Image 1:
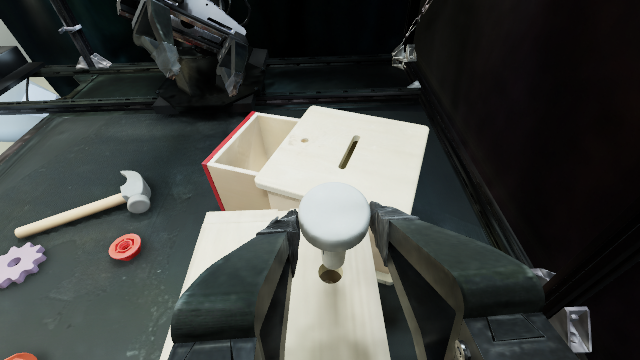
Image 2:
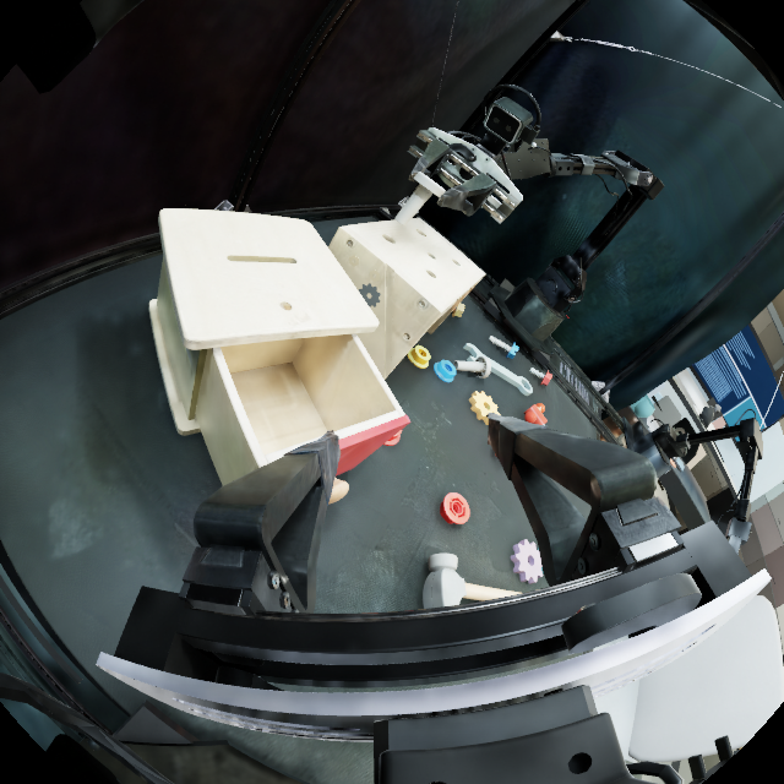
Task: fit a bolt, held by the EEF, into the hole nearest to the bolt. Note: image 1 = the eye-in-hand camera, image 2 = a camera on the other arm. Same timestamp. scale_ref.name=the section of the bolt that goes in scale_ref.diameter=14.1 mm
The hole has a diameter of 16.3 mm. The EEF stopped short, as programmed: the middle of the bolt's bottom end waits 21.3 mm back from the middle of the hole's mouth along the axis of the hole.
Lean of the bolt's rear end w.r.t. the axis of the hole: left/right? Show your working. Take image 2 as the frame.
Lower end at (400, 222)
50 mm back along its center line: (429, 185)
If it were straight, that would be at (427, 184)
The difference has a component of 2.2 px right
At about 1.0 px/mm, that's 2.2 / 1.0 = 2.2 mm
Its rear end leans asin(2.2 / 50) = 3° that way, so its lower end points left
Final answer: right
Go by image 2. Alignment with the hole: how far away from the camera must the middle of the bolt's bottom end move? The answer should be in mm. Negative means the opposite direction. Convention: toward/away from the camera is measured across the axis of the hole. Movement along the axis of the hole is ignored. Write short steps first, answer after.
Image 2: lower end at (400, 222), hole at (388, 238)
Image 1: lower end at (333, 258), hole at (330, 272)
Let g be the gap along the axis, d the offset away from image 2's camera, and s the offset to the right in image 2
s ≈ -0.4 mm
In image 2 it looks 21.3 mm out along the axis: 0.94 g + 0.33 d = 21.3
In image 1 it looks 7.6 mm out along the axis: 0.48 g - 0.82 d - 0.31 s = 7.6
Solving: g = 21.5 mm, d = 3.4 mm
Final answer: -3.4
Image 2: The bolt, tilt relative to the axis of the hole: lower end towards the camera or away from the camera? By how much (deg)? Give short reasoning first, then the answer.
If it were straight, the bolt would be seen about 74° from end-on
It's seen about 81° from end-on
Its rear end leans 81 - 74 = 7° away from the camera, so its lower end points towards the camera
Final answer: towards, 7°
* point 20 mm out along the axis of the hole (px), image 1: (330, 255)
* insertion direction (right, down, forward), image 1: [0.03, 0.72, 0.70]
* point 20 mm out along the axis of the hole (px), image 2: (399, 224)
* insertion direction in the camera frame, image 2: [-0.53, 0.57, 0.64]
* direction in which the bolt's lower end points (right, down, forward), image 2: [-0.58, 0.62, 0.53]
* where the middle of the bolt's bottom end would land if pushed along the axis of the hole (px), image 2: (389, 237)
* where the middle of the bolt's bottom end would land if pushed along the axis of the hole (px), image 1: (333, 276)
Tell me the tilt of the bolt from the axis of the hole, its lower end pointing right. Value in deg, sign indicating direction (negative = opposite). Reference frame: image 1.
0
